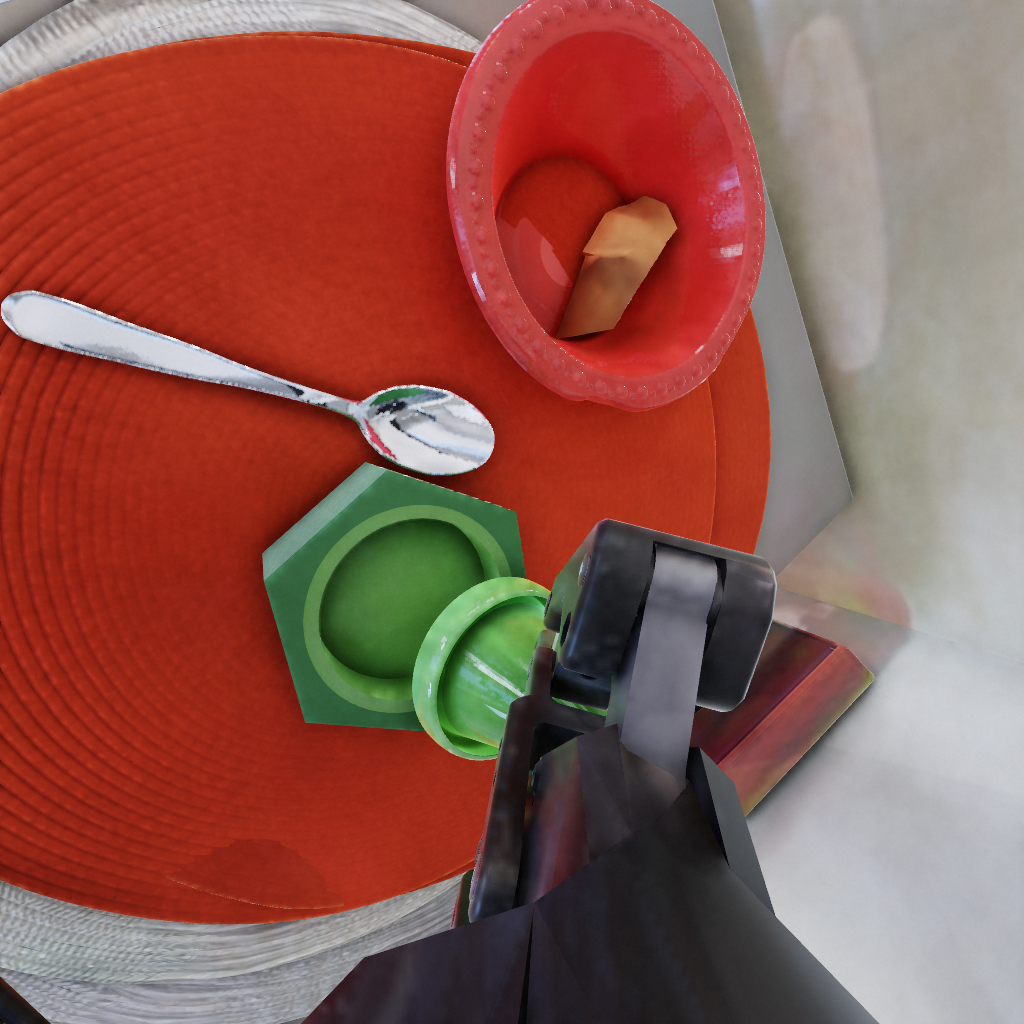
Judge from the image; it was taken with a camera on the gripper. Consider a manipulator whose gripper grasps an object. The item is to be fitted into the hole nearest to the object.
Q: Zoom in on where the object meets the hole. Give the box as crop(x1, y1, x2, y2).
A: crop(300, 320, 850, 870)
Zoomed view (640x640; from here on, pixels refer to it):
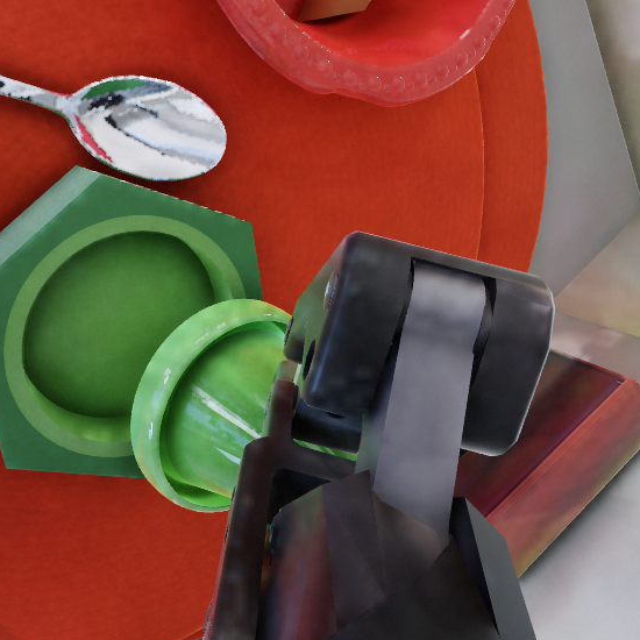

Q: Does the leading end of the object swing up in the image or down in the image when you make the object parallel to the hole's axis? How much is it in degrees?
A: down, 2°

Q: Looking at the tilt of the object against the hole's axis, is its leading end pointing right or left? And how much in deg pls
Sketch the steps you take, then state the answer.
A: Leading end at (224, 398)
20 mm back along its center line: (259, 425)
If it were straight, that would be at (251, 425)
The difference has a component of 8.9 px right
At about 2.97 px/mm, that's 8.9 / 2.97 = 3.0 mm
Its back end leans asin(3.0 / 20) = 9° that way, so its leading end points left
Answer: left, 9°

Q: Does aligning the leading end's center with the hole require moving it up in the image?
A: yes

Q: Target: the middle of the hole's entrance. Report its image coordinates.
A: (137, 338)

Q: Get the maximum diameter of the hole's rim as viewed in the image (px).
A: 226 px

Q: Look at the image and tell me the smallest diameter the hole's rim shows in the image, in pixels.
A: 198 px

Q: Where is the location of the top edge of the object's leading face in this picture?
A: (226, 299)

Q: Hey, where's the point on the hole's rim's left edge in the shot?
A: (20, 357)

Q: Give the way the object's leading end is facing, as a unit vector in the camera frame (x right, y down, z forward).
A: [-0.57, -0.18, 0.80]

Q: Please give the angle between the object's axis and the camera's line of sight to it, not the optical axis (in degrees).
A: 43°

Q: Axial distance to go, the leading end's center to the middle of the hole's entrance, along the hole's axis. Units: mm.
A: 10.6 mm

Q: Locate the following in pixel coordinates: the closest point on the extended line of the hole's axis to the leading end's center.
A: (146, 349)

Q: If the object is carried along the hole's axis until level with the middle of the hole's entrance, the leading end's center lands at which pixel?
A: (212, 385)
